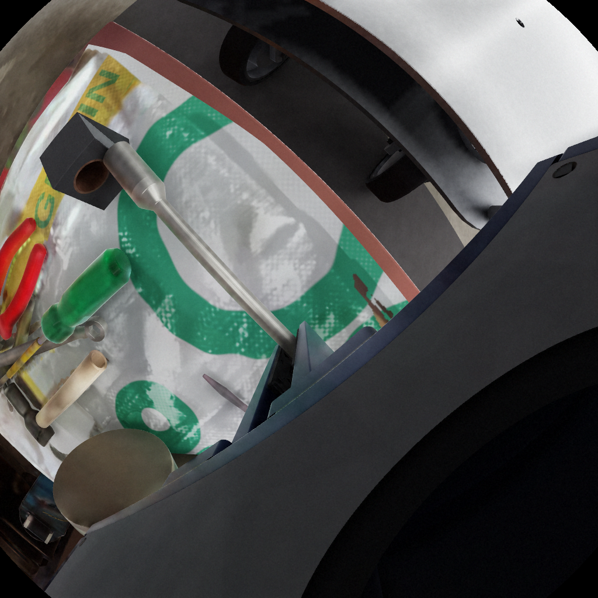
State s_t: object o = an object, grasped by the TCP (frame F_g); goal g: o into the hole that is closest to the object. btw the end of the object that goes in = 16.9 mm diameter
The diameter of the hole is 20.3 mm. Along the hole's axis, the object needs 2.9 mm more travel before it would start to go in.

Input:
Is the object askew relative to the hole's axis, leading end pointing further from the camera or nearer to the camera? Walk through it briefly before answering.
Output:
If it were straight, the object would be seen about 44° from end-on
It's seen about 50° from end-on
Its rear end leans 50 - 44 = 6° further from the camera, so its leading end points nearer to the camera
So: Nearer
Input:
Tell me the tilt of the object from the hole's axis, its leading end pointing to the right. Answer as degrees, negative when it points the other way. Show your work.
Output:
Leading end at [116, 153]
50 mm back along its center line: [167, 214]
If it were straight, that would be at [162, 211]
The difference has a component of 3.5 px to the right
At about 2.17 px/mm, that's 3.5 / 2.17 = 1.6 mm
Its rear end leans asin(1.6 / 50) = 2° that way, so its leading end points to the left
So: -2
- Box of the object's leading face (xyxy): [102, 140, 129, 166]
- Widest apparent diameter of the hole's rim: 37 px
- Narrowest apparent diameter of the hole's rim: 24 px
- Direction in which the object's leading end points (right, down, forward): [-0.67, -0.72, -0.16]
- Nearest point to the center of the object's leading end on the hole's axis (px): [93, 179]
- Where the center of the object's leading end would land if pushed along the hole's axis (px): [114, 151]
